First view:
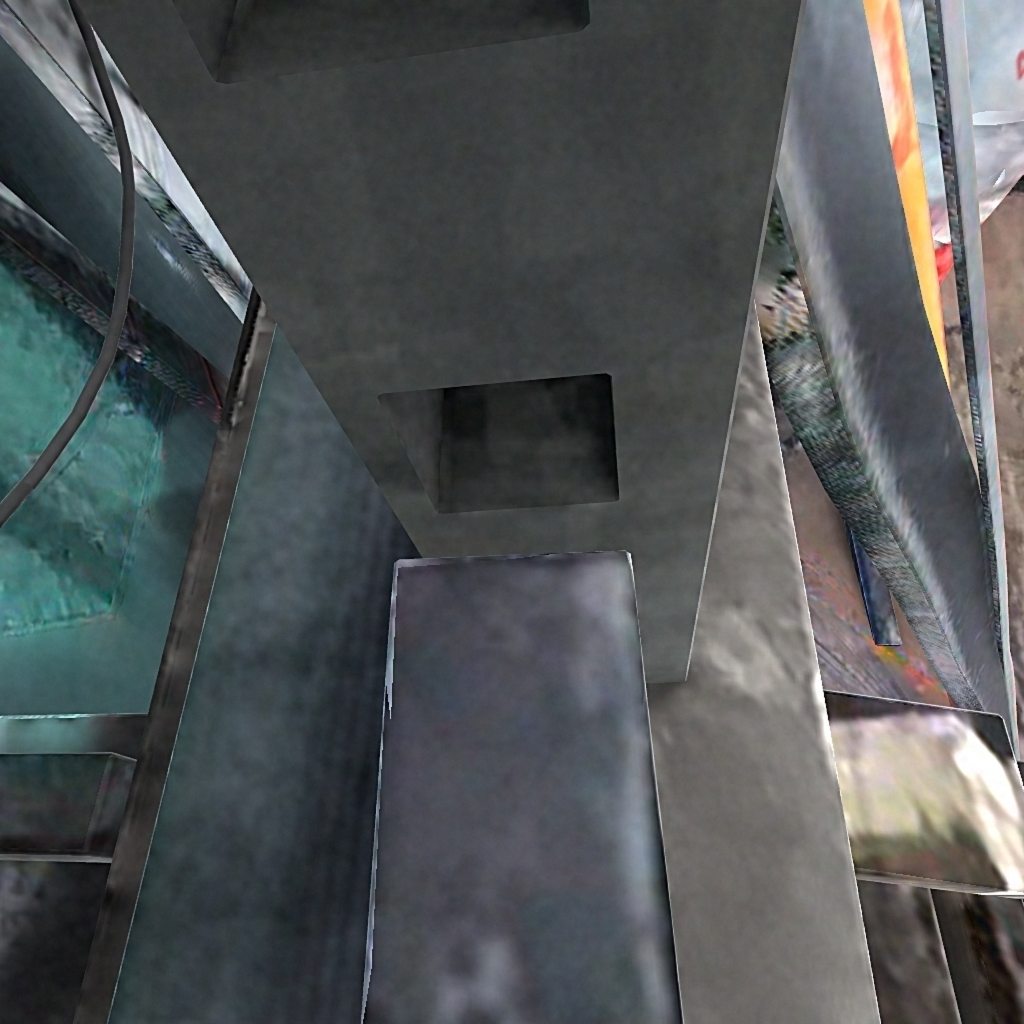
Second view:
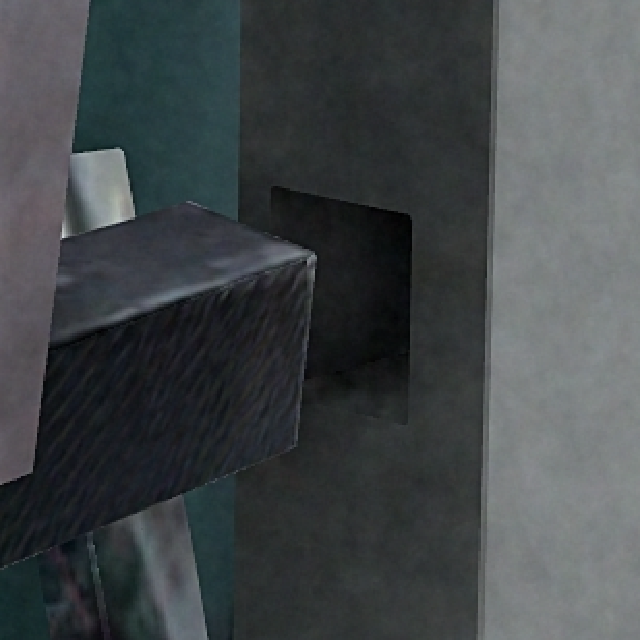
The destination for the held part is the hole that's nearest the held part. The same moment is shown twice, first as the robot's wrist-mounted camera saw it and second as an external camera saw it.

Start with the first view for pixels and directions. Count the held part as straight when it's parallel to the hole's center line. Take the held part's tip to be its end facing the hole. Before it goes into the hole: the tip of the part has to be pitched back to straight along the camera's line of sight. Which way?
Away from the lens
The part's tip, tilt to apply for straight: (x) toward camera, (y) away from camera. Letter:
y
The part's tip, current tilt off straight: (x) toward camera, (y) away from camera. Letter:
x
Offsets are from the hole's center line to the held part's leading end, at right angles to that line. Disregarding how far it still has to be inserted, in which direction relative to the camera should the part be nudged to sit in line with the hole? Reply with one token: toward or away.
away
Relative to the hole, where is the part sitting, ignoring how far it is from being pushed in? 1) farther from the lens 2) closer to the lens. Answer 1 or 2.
2
